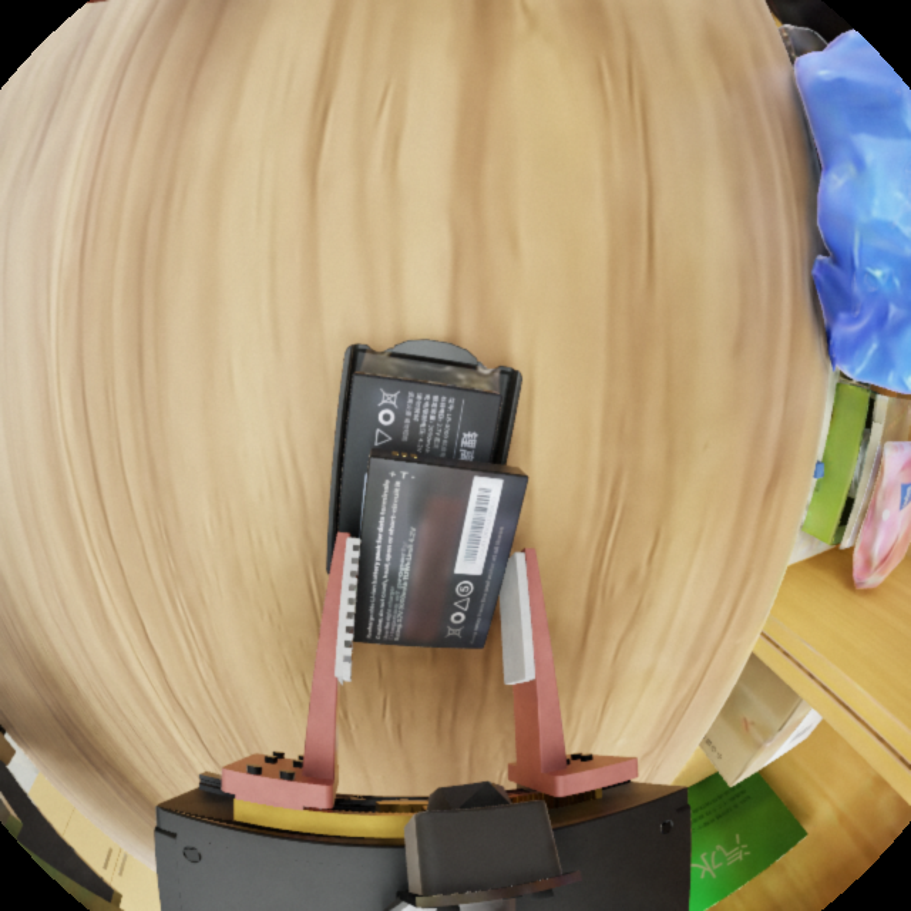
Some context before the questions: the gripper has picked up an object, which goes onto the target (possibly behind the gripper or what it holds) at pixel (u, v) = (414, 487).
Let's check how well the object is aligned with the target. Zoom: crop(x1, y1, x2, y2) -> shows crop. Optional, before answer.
crop(160, 160, 710, 710)
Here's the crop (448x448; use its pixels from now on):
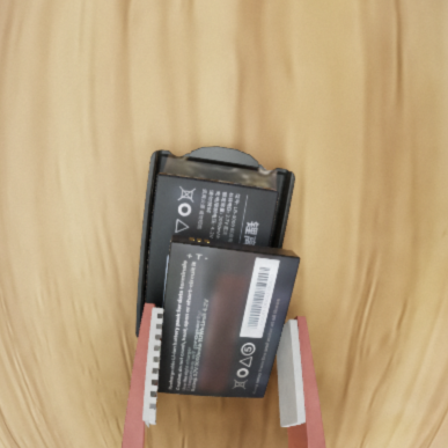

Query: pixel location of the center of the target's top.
(207, 266)

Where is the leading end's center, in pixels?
(220, 320)

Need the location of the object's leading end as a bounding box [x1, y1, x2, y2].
[157, 233, 293, 384]

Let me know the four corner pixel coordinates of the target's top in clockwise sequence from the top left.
(156, 172), (281, 190), (251, 342), (142, 333)

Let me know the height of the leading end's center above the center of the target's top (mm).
4.4 mm

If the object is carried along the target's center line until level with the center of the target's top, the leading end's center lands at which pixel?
(219, 315)

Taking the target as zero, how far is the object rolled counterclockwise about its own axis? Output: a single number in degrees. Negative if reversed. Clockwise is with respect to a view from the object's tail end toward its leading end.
-1

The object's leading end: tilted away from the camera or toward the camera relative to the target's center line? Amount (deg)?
0°

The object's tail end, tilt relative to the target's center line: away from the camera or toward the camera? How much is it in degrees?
0°

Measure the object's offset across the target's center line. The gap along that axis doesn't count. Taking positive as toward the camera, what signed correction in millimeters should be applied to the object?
+23.3 mm

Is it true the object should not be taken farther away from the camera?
Yes
